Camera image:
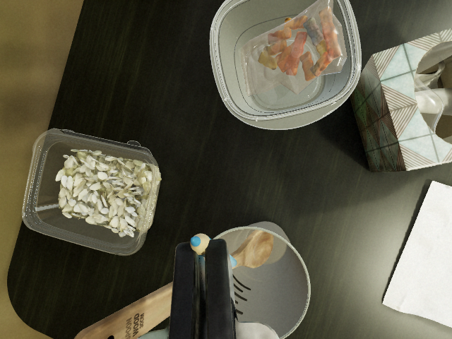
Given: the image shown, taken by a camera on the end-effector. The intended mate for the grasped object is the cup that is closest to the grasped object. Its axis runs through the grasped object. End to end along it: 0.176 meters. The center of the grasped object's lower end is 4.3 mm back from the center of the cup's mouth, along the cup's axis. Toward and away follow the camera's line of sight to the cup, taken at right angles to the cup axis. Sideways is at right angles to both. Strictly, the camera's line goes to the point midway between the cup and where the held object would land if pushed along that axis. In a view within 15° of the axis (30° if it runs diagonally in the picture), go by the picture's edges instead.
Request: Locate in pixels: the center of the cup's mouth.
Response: [249, 286]
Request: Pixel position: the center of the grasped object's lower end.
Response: [232, 262]
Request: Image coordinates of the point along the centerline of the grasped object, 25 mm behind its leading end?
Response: [230, 261]
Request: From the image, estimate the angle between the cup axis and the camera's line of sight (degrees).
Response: 21
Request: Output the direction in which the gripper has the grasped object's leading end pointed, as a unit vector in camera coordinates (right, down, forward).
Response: [0.09, 0.32, 0.94]
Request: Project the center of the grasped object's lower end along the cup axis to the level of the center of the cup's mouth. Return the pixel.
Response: [233, 261]
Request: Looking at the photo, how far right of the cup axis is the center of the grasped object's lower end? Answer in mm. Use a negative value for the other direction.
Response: -21.0
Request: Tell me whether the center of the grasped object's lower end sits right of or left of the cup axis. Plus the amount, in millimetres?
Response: 21.0 mm left
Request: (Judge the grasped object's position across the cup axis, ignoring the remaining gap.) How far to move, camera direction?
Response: 12.1 mm away from the camera.
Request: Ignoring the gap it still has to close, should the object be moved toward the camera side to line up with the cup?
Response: No
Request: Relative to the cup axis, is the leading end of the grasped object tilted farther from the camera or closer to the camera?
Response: farther
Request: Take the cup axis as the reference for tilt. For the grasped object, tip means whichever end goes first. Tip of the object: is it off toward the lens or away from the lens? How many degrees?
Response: Away from the lens, 18°
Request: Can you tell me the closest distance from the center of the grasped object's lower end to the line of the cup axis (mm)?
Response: 24.2
